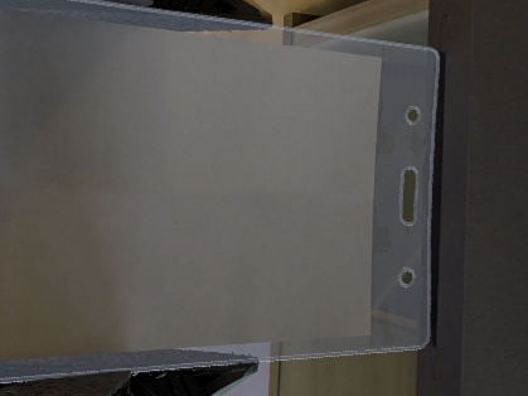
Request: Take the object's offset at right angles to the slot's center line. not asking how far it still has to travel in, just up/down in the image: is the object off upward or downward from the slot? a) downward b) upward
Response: a
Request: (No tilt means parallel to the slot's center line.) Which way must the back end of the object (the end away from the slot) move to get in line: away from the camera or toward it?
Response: Away from the camera
